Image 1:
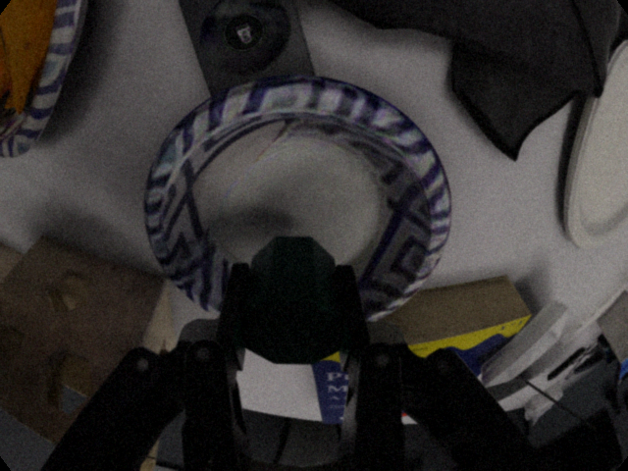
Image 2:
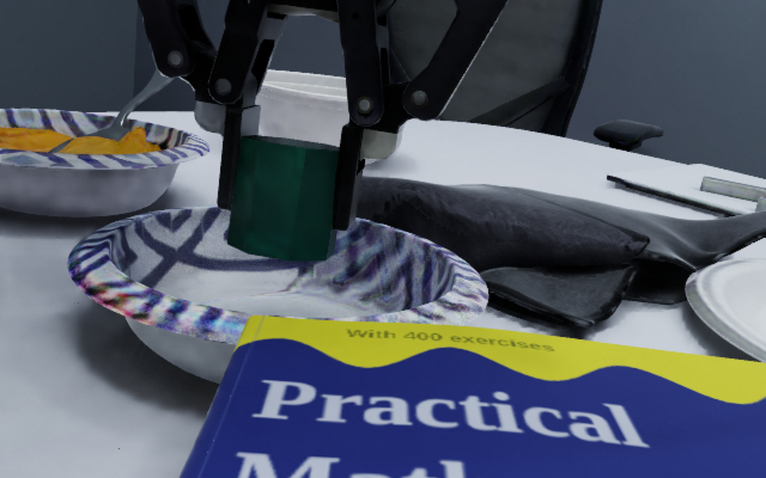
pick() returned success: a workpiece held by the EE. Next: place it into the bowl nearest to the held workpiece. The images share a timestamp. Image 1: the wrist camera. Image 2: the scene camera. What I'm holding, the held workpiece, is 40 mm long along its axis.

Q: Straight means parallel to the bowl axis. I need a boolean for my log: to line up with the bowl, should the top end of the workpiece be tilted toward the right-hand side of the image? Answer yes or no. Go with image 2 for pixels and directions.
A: no
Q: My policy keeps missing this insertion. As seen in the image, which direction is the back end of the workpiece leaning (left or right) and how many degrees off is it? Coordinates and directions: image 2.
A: Right, 2 degrees
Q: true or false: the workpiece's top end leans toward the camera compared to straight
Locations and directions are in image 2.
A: false
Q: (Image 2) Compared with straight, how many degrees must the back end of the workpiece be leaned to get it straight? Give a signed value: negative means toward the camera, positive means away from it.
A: -7°
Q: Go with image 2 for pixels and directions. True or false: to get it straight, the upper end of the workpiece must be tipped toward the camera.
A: True
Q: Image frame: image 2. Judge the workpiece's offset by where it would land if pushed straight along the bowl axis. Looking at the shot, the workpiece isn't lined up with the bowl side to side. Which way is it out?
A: Left
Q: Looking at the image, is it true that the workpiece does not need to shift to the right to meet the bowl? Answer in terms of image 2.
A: No
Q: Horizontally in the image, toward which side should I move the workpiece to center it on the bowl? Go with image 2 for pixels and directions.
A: The right.
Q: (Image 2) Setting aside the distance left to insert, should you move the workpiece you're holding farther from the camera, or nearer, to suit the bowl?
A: Farther
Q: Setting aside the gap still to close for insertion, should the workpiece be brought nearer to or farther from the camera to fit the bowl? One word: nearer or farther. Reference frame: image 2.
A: farther
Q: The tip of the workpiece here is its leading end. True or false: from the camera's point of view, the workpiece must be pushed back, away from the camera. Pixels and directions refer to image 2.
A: True
